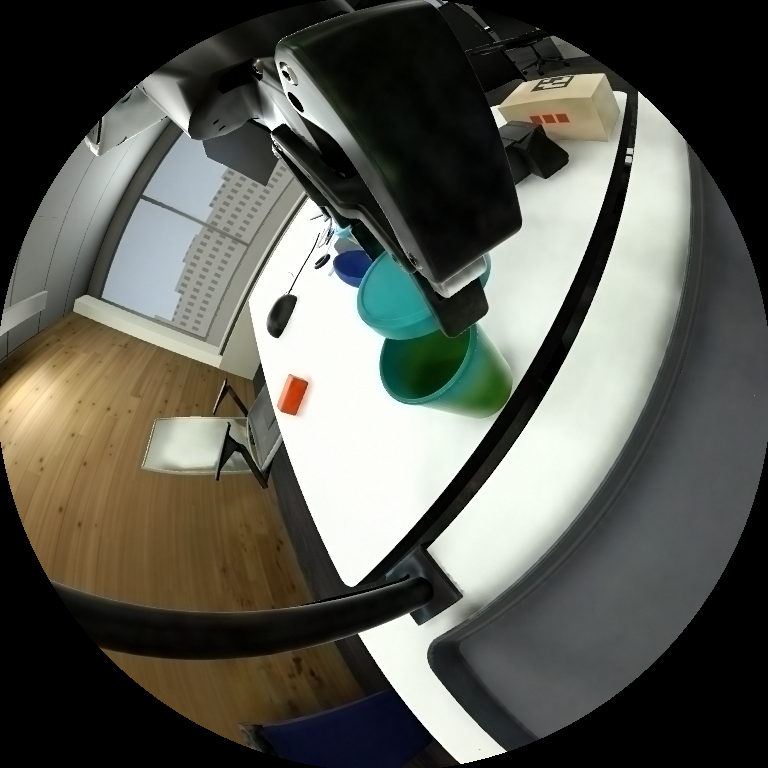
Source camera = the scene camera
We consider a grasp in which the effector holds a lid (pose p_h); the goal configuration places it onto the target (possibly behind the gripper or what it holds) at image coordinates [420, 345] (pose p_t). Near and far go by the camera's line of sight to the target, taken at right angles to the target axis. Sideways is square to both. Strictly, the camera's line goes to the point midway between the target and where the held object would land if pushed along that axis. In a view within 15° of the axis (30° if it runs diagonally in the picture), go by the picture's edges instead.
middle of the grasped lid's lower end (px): (423, 280)
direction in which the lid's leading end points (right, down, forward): [0.58, 0.40, 0.71]
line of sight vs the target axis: 47 deg
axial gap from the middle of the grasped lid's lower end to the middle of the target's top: 20.5 mm
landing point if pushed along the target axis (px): (445, 300)
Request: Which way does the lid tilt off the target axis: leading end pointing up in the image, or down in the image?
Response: down
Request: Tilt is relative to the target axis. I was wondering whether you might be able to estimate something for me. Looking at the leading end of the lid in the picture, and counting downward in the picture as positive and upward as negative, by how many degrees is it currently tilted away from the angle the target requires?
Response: +10°
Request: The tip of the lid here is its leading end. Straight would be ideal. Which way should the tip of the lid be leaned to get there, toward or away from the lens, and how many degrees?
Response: Toward the lens, 2°
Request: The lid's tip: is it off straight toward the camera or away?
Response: Away, by 2°.
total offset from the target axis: 29.1 mm
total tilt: 10 deg
